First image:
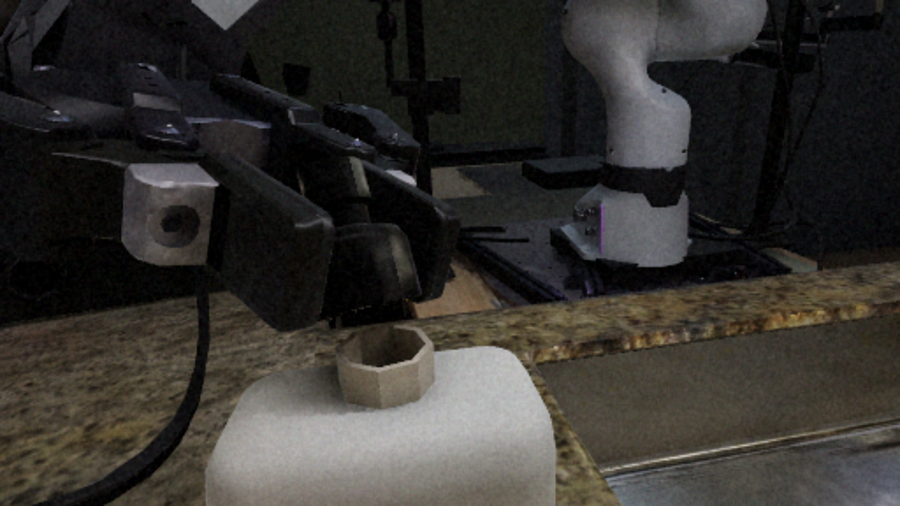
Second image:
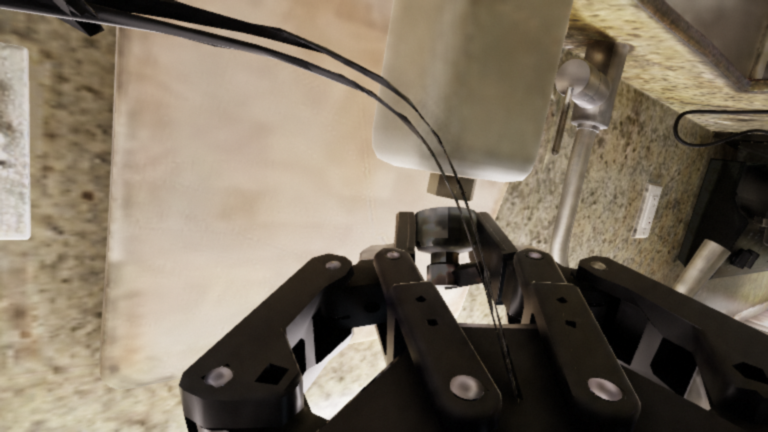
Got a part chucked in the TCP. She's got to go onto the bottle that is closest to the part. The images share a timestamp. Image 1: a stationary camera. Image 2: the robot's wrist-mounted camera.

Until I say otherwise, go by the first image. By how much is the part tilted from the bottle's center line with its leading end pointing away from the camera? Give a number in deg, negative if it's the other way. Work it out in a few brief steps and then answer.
If it were straight, the part would be seen about 66° from end-on
It's seen about 89° from end-on
Its tail end leans 89 - 66 = 23° away from the camera, so its leading end points toward the camera
So: -23
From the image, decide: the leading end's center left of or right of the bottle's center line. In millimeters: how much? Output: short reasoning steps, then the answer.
Leading end at (366, 311), bottle at (384, 345)
Gap along the axis ≈ 7.0 mm
Pushed straight on, it lands at (369, 342)
Its miss has a component of 14.1 px left
Scale that way ≈ 4.94 px/mm
Offset = 14.1 / 4.94 = 2.9 mm
So: Left, 2.9 mm
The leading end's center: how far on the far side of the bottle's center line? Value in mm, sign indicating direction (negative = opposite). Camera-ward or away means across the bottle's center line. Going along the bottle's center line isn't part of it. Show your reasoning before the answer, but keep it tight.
The first image: leading end at (366, 311), bottle at (384, 345)
The second image: leading end at (445, 213), bottle at (449, 196)
Let g be the gap along the axis, d the offset away from the first image's camera, and s the offset to the right in the first image
s ≈ -2.9 mm
In the first image it looks 7.3 mm out along the axis: 0.88 g + 0.47 d + 0.01 s = 7.3
In the second image it looks -0.3 mm across the axis (right is positive): 0.73 d + 0.68 s = -0.3
Solving: g = 7.1 mm, d = 2.3 mm
So: 2.3
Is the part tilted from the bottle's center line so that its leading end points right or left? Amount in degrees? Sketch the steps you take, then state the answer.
Leading end at (366, 311)
30 mm back along its center line: (330, 168)
If it were straight, that would be at (351, 162)
The difference has a component of 23.1 px left
At about 5.24 px/mm, that's 23.1 / 5.24 = 4.4 mm
Its tail end leans asin(4.4 / 30) = 8° that way, so its leading end points right
So: Right, 8°
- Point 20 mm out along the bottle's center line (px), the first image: (375, 252)
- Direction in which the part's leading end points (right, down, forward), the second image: [0.05, -0.97, 0.23]
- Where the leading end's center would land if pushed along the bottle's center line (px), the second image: (448, 196)
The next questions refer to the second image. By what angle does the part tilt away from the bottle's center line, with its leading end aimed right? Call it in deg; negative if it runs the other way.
-11
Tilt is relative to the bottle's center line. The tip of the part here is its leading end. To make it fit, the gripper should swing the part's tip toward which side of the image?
Right
